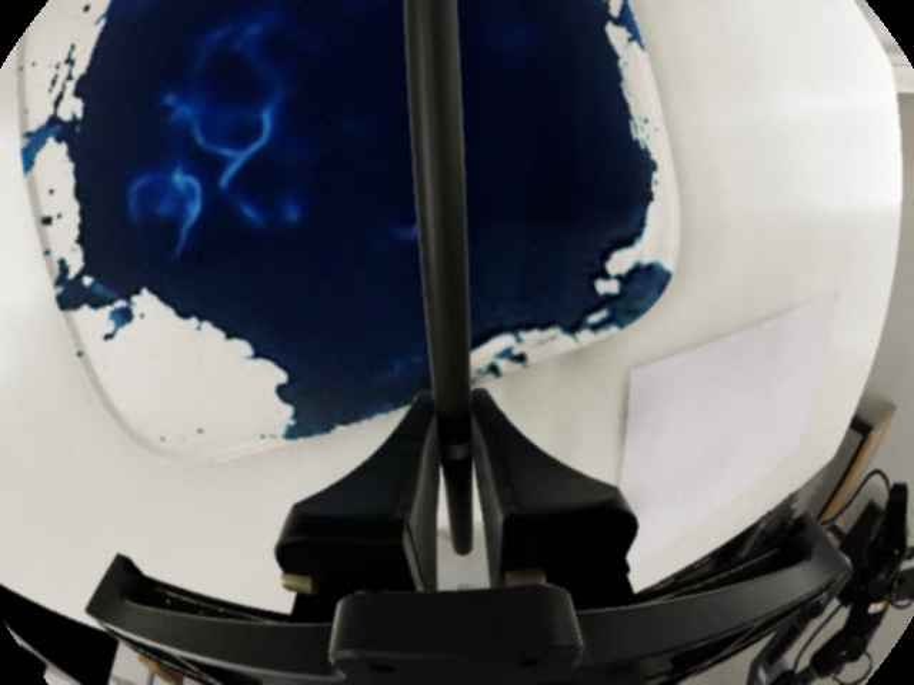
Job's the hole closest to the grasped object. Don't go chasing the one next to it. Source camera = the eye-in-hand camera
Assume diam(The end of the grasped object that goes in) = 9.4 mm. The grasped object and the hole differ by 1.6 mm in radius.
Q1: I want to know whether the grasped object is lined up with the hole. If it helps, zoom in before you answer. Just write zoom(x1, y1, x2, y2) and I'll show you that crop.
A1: zoom(400, 490, 550, 640)
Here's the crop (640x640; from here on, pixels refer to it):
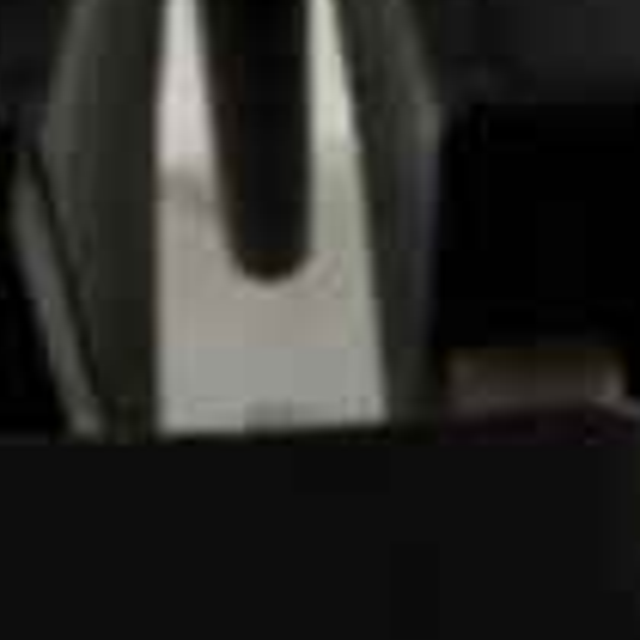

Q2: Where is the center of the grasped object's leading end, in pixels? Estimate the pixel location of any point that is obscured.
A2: (270, 266)

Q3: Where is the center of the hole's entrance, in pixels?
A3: (283, 448)

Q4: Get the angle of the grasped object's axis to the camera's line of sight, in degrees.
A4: 34.4 degrees

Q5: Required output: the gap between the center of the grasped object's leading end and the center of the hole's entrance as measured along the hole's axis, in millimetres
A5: 32.7 mm

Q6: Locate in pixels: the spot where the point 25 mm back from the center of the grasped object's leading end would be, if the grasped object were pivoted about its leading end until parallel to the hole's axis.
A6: (262, 98)

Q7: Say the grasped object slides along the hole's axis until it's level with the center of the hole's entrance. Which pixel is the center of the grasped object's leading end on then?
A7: (278, 429)

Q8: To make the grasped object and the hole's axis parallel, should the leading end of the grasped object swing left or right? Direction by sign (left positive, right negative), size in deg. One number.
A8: 0.8

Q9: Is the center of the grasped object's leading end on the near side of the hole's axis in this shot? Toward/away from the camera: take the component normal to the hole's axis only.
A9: No

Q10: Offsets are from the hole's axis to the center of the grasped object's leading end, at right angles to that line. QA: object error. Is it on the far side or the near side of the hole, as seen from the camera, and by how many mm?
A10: Far side, 2.5 mm
